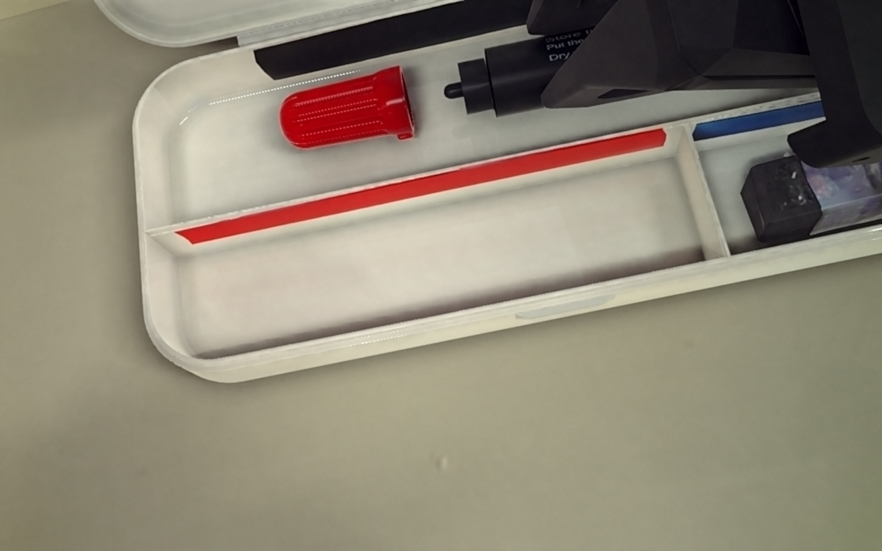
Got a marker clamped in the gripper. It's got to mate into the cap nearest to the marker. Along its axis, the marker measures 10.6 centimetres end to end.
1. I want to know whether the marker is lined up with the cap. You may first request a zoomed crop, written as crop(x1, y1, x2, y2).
crop(360, 0, 570, 210)
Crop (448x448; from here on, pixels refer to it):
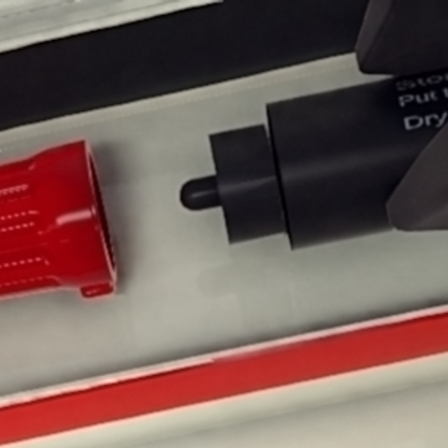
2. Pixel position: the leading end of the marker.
(178, 198)
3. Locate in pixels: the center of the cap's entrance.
(101, 212)
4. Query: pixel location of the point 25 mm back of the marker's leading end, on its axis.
(379, 158)
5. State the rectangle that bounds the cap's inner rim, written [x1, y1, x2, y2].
[88, 151, 114, 272]
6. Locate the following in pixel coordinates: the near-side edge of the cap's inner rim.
(98, 213)
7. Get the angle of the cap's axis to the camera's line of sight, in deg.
87 deg
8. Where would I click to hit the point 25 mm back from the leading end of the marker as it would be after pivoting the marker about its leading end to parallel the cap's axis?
(379, 156)
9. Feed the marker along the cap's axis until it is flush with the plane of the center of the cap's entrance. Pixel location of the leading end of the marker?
(101, 214)
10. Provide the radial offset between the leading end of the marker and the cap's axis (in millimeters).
1.9 mm
